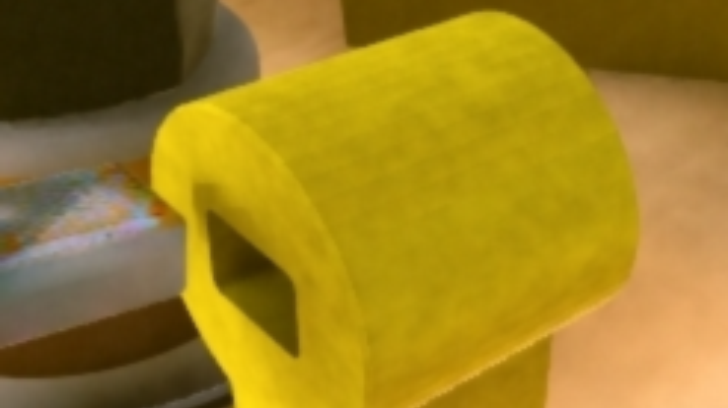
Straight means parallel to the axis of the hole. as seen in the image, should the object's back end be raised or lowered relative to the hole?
it should be lowered.

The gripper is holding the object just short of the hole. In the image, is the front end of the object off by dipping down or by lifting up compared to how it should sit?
down

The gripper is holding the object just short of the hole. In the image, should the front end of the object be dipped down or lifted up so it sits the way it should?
up

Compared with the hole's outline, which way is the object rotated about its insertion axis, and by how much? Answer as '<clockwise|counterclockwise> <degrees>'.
counterclockwise 4.0

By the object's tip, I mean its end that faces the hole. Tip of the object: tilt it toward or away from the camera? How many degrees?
Toward, 1.9°

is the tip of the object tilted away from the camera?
yes

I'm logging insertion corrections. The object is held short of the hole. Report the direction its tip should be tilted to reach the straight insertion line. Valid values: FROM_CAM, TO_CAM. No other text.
TO_CAM

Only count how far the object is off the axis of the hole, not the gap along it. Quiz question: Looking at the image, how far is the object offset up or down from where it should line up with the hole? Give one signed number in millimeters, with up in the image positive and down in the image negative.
+8.6 mm

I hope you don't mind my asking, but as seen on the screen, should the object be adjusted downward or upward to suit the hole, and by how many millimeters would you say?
Downward, 8.6 mm

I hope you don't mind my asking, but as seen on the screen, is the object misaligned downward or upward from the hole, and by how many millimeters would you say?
Upward, 8.6 mm
